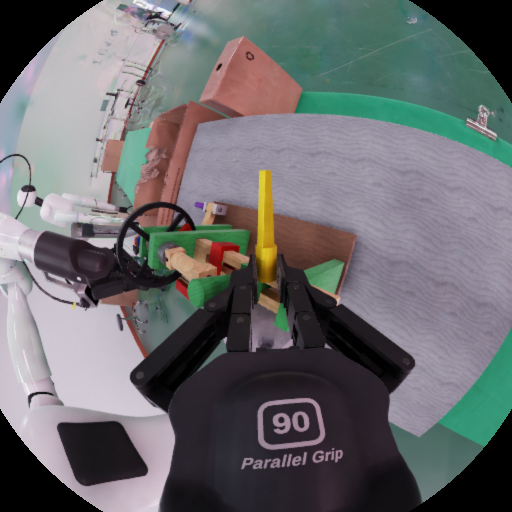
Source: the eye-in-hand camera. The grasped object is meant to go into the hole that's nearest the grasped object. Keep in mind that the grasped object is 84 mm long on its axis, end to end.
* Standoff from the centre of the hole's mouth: 81 mm
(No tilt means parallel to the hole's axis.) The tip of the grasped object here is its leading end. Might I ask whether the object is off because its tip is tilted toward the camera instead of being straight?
Yes
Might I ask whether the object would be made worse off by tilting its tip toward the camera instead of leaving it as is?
Yes
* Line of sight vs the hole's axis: 36.4°
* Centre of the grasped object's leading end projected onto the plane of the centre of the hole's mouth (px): [266, 340]
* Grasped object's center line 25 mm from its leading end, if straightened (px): [265, 251]
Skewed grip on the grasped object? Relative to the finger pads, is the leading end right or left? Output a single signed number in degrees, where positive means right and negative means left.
-0.1
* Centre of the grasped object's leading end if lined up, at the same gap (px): [265, 281]
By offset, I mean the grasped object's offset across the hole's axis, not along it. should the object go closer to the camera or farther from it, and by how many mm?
closer to the camera, 3 mm
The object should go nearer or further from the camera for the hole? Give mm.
Nearer, 3 mm.
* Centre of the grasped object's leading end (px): [266, 278]
